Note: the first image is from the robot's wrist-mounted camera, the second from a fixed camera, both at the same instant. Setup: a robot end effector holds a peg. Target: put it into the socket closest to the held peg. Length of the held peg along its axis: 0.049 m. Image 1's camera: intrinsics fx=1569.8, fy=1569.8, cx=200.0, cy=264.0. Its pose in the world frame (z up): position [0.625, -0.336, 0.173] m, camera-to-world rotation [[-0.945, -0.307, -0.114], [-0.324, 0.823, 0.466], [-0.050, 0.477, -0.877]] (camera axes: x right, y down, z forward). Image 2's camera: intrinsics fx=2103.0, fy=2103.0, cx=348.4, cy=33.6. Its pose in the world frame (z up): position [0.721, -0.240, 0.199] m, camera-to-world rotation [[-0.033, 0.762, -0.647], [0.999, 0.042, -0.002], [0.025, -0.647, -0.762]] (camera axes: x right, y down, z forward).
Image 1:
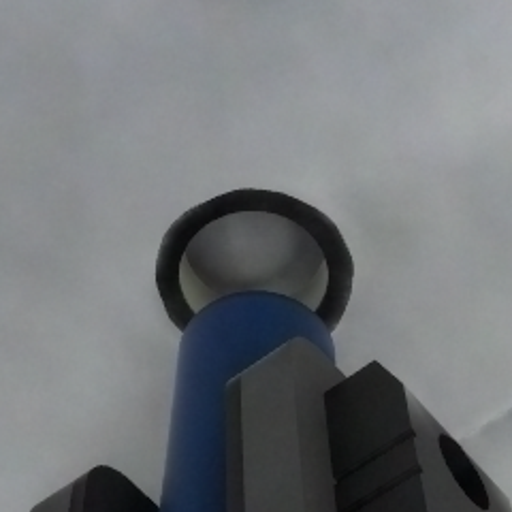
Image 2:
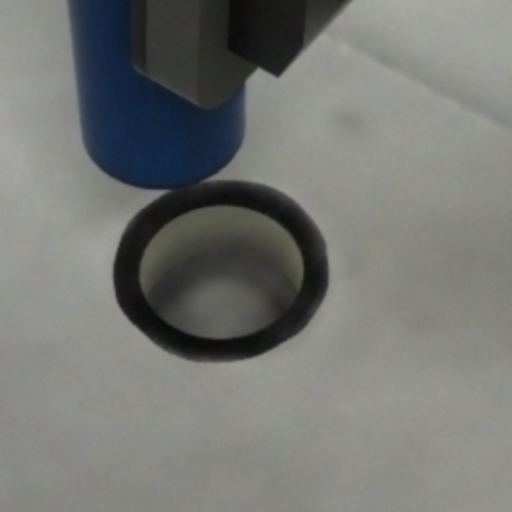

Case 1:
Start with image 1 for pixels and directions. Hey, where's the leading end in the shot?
(256, 356)
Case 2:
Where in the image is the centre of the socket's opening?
(253, 277)
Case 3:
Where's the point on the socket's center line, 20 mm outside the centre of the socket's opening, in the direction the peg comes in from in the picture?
(249, 371)
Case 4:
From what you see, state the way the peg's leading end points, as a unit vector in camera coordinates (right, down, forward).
[0.05, -0.48, 0.87]
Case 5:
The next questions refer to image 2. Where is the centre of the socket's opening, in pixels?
(221, 268)
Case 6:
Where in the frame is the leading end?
(163, 126)
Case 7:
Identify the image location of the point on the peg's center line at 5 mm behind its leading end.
(161, 93)
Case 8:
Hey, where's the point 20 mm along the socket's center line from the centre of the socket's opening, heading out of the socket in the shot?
(217, 152)
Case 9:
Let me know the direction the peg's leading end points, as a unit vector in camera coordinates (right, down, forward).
[-0.03, 0.65, 0.76]
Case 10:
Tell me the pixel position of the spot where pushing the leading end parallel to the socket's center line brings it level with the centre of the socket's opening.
(173, 273)
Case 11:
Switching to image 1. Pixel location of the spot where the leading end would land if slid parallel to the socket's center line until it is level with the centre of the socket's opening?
(260, 239)
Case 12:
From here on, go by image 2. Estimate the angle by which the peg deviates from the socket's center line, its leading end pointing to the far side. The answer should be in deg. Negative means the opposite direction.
0
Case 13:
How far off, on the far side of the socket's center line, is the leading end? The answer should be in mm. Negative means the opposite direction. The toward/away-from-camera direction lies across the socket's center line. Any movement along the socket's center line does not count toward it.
-0.3
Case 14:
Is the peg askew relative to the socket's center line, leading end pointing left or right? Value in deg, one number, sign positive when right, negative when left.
0
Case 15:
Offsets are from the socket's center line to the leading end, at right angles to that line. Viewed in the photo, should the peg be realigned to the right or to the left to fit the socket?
Right
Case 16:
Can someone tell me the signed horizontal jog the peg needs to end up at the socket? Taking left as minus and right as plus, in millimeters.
+5.0 mm
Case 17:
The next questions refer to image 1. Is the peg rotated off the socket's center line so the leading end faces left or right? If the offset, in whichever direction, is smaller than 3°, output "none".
none
